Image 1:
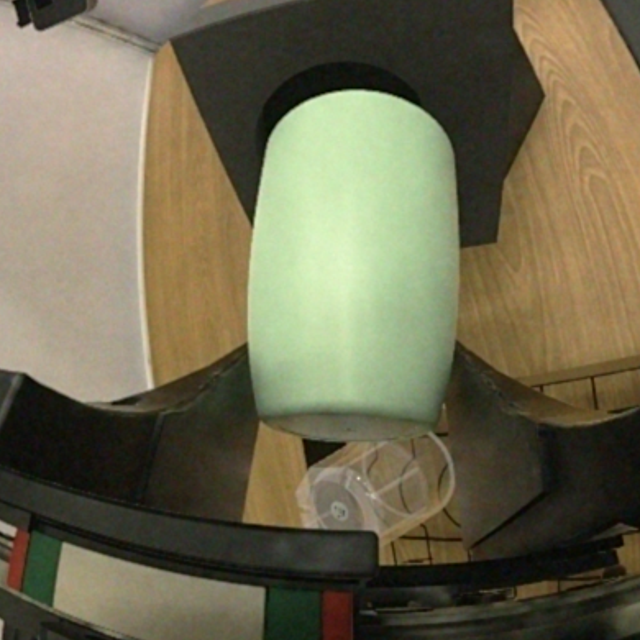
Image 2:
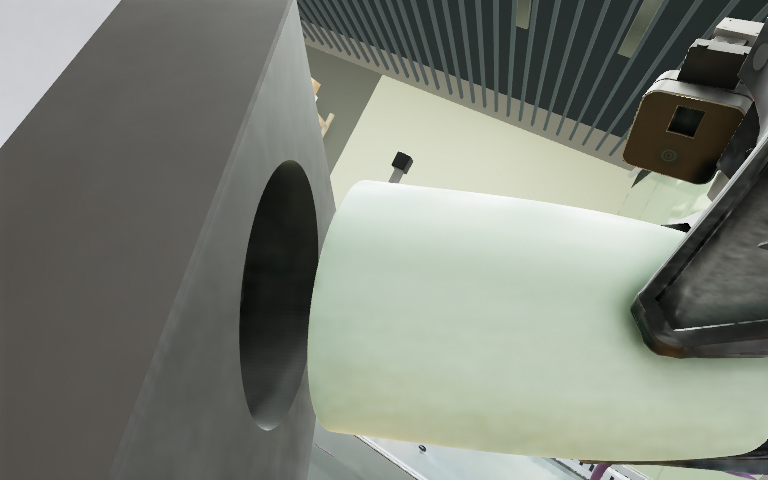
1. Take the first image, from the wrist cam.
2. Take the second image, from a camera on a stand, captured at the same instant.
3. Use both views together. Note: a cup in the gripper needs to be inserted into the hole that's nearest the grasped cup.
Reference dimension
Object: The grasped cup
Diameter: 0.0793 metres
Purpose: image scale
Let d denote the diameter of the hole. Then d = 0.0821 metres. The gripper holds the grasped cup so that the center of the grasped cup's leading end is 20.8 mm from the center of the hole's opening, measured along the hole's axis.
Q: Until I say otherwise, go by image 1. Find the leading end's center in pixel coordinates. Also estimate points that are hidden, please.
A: (359, 168)
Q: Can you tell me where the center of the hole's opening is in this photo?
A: (343, 144)
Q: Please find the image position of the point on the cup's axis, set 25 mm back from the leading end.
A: (356, 214)
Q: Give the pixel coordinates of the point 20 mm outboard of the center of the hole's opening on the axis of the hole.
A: (345, 169)
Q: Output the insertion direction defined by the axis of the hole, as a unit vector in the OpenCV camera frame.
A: [-0.10, -0.79, 0.60]
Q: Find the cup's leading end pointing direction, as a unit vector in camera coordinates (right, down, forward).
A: [0.01, -0.88, 0.48]
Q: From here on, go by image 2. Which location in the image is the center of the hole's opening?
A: (290, 289)
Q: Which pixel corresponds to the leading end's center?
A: (356, 300)
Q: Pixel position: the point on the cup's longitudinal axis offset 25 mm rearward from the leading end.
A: (432, 309)
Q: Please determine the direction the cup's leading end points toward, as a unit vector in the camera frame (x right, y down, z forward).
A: [-0.97, -0.08, 0.23]
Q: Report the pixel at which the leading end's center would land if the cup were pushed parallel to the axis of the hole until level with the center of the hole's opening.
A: (294, 297)
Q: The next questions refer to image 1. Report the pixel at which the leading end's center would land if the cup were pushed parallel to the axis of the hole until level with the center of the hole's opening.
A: (356, 142)
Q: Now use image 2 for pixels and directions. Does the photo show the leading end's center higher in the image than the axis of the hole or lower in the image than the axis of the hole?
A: lower
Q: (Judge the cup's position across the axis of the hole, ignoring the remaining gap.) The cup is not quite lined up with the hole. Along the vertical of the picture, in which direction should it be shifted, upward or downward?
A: Upward
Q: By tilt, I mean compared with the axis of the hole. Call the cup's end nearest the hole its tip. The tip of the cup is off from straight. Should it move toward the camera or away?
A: toward
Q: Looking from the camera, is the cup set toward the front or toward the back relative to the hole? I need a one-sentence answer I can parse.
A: It is set toward the back.
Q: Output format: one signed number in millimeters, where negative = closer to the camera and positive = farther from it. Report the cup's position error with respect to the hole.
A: 5.2
